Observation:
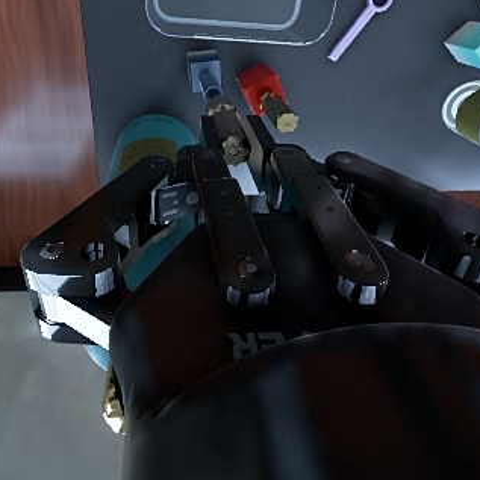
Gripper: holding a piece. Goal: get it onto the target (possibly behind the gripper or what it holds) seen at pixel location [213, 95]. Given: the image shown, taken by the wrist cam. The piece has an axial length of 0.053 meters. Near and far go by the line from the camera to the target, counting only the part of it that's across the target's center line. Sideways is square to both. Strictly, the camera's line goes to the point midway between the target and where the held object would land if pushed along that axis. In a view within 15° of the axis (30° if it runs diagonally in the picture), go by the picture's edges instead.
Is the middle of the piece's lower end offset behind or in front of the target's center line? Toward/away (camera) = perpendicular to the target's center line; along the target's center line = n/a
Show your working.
Leading end at (218, 108), target at (213, 95)
Gap along the axis ≈ 34.4 mm
Pushed straight on, it lands at (212, 90)
Its miss has a component of 4.8 px toward the viewer
Scale that way ≈ 1.4 px/mm
Offset = 4.8 / 1.4 = 3.4 mm
=> In front

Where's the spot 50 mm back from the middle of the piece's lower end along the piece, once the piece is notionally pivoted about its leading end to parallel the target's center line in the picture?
(233, 146)

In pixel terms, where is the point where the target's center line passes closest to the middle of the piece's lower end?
(220, 113)
